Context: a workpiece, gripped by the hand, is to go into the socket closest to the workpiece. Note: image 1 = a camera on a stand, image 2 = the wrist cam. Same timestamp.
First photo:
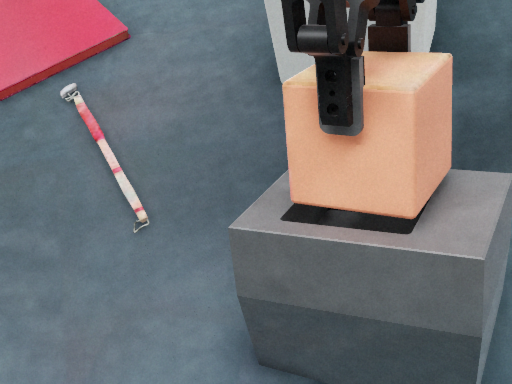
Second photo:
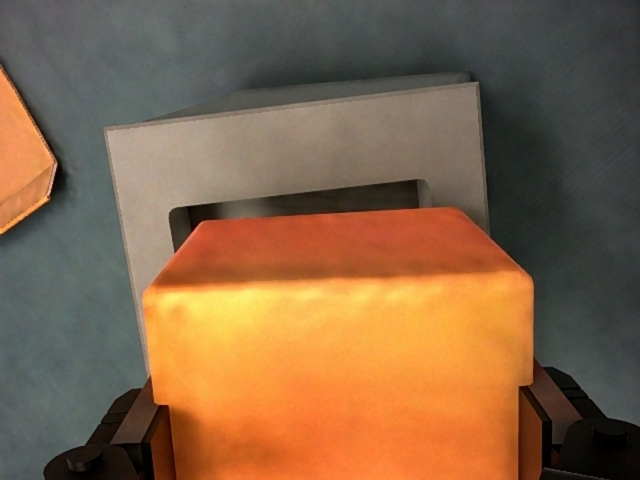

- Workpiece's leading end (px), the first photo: (373, 185)
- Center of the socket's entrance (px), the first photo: (362, 198)
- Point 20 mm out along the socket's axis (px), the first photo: (361, 164)
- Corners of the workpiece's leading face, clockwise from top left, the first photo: (290, 203), (340, 156), (451, 168), (414, 221)
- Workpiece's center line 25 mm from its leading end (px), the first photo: (371, 143)
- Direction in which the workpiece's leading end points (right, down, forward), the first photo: [0.10, 0.91, 0.41]
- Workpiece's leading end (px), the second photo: (336, 334)
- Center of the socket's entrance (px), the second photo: (313, 316)
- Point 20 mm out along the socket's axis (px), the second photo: (313, 340)
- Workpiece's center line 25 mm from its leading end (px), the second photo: (339, 370)
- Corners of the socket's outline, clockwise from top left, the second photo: (167, 208), (430, 177), (451, 417), (205, 445)
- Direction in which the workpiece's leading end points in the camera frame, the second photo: [0.00, -0.21, 0.98]
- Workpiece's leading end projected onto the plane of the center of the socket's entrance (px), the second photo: (336, 328)
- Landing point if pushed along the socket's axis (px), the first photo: (373, 194)

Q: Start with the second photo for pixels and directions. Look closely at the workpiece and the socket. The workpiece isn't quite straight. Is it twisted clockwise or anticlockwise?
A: clockwise

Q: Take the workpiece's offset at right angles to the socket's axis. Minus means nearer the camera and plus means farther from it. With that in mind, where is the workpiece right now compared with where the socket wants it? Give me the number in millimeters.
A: +3.8 mm

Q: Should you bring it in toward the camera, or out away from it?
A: In toward the camera

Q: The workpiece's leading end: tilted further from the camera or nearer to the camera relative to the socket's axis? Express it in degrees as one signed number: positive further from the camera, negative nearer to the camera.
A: -1

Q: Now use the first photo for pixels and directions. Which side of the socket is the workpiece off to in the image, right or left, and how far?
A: Right, 5.9 mm
